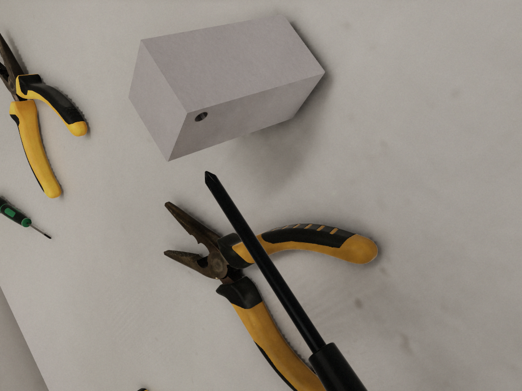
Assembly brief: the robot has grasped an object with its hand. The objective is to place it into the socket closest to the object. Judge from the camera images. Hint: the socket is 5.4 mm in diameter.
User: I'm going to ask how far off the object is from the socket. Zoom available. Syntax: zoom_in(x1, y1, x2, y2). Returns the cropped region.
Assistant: zoom_in(90, 90, 290, 290)
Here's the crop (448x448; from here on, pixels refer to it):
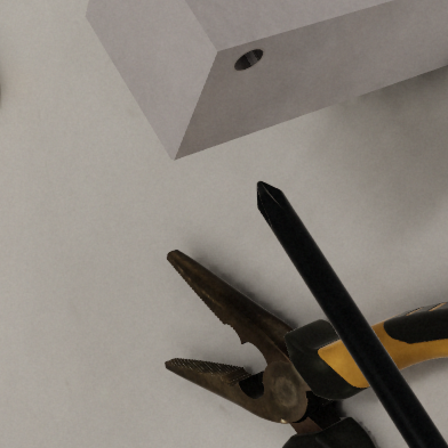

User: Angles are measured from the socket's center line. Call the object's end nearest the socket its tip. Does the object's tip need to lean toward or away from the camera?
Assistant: It needs to lean toward the camera.

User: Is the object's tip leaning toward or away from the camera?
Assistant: It's leaning away from the camera.

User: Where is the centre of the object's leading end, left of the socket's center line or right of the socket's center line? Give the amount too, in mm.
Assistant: Left, 9 mm

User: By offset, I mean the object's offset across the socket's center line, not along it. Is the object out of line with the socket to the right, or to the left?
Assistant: left

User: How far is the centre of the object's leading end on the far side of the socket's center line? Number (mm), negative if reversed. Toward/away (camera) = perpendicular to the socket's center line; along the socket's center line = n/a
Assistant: -3
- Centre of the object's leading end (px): (259, 182)
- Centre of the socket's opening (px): (248, 59)
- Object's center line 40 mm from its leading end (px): (389, 387)
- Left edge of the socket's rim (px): (234, 68)
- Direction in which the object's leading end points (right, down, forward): [-0.50, -0.73, 0.46]
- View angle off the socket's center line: 65°
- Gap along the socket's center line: 20 mm
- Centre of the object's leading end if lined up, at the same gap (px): (311, 157)
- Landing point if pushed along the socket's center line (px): (196, 82)
